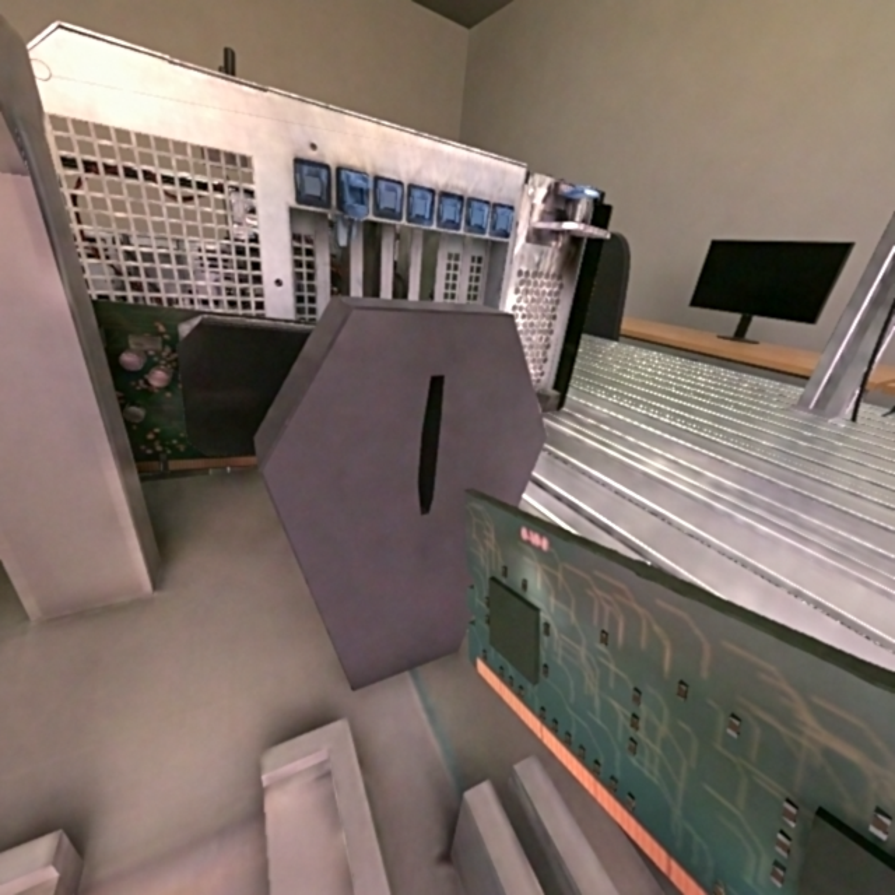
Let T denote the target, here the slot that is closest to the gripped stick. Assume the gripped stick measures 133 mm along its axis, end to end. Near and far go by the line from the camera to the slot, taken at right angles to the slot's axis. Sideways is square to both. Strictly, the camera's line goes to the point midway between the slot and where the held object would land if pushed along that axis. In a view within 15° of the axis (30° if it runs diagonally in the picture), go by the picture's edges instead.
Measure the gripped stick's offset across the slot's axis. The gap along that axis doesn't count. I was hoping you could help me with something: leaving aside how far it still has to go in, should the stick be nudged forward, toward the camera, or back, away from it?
forward

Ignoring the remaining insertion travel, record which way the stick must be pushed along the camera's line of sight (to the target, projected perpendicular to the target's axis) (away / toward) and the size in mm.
Toward, 6 mm

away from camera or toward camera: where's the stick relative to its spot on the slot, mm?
away from camera, 6 mm

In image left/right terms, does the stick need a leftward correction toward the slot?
No

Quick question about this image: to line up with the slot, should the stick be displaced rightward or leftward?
It should be displaced rightward.

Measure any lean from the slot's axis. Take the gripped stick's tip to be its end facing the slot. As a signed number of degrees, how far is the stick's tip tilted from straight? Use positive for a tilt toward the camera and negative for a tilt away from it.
-9°

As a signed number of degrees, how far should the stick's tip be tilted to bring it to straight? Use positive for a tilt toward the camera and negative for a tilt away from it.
+9°

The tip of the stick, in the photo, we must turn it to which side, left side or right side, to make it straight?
right
